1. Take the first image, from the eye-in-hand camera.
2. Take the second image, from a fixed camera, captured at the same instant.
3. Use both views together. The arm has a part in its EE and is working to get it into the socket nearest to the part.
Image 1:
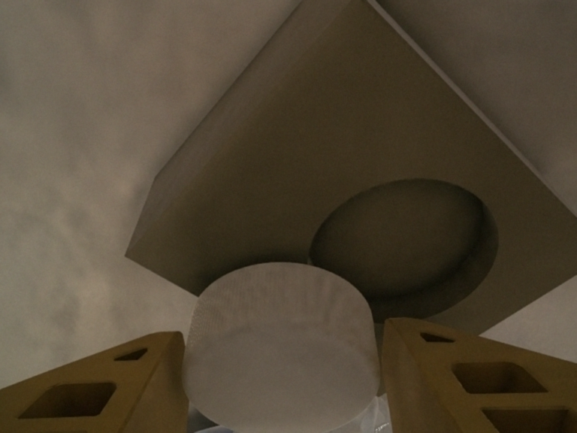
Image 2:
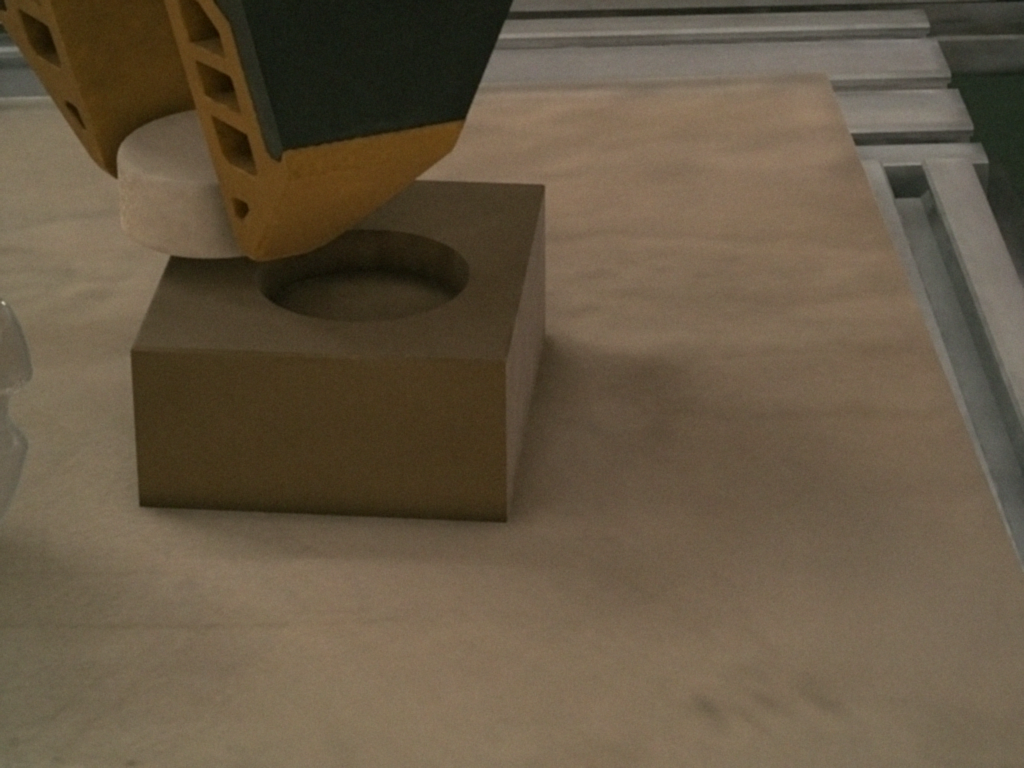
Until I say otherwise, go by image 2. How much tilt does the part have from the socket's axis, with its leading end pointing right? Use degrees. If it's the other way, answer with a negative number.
1.8

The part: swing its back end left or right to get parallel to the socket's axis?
right
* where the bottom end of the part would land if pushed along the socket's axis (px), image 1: (281, 307)
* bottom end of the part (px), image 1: (281, 328)
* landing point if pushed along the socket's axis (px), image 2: (226, 246)
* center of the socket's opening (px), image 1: (402, 259)
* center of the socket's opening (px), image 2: (362, 274)
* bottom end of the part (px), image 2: (225, 215)
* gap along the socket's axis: 5.8 mm
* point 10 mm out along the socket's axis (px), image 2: (361, 221)
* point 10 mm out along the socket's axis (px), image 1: (414, 296)
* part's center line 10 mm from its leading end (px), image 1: (281, 371)

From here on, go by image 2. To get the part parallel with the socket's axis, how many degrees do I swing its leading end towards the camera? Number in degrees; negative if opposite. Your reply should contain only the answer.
-0.9

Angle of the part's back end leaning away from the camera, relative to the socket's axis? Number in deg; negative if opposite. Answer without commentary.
0.9
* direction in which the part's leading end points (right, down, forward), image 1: [0.00, -0.60, 0.80]
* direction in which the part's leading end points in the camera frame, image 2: [0.04, 0.90, 0.44]

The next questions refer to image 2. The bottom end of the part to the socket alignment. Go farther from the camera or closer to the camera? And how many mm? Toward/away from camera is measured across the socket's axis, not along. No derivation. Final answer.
closer, 13.3 mm

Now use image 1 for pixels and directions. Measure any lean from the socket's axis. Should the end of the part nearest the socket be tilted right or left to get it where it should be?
left

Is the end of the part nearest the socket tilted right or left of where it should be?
right
